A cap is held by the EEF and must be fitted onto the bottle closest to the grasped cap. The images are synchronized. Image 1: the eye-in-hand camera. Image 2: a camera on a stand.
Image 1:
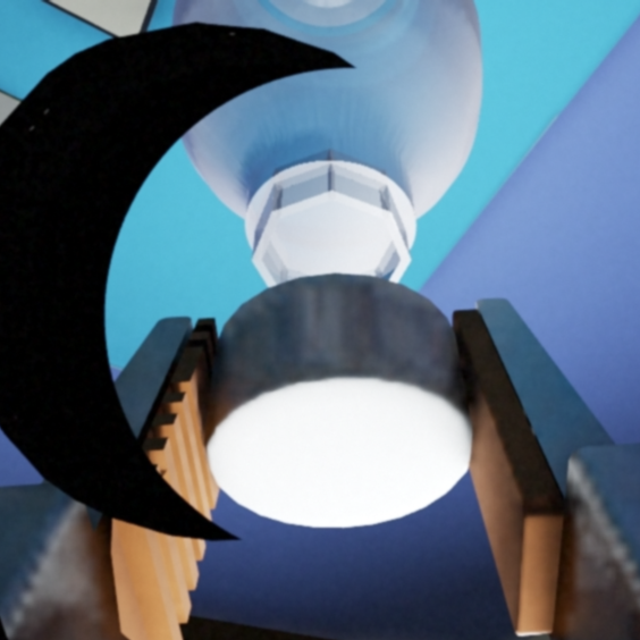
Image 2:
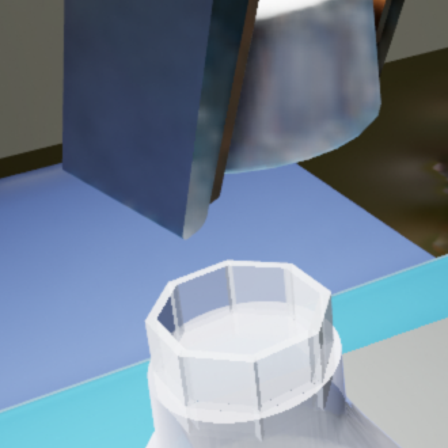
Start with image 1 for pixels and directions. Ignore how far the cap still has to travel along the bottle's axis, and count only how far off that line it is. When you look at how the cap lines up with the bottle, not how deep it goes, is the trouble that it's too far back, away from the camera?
No

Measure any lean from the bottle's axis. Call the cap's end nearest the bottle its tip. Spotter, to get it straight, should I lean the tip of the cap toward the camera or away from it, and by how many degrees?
Away from the camera, 2.8°

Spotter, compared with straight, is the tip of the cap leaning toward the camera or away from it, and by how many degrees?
Toward the camera, 2.8°
